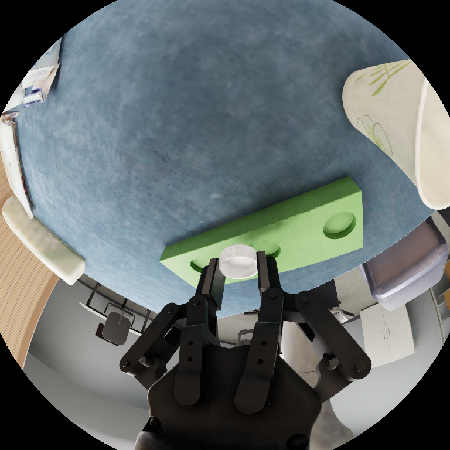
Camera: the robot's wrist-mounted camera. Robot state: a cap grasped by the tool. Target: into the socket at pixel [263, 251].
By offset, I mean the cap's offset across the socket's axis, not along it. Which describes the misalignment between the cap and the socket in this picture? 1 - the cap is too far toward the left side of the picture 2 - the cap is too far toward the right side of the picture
1
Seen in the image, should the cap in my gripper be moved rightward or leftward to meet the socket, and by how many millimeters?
Rightward, 21.5 mm
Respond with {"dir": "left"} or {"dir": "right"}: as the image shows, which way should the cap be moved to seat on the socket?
{"dir": "right"}
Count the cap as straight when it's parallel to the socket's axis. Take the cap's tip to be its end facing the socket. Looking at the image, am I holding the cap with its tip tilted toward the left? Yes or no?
Yes
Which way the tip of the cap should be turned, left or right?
It should be turned to the right.
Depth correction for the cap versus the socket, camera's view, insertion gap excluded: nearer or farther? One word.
farther
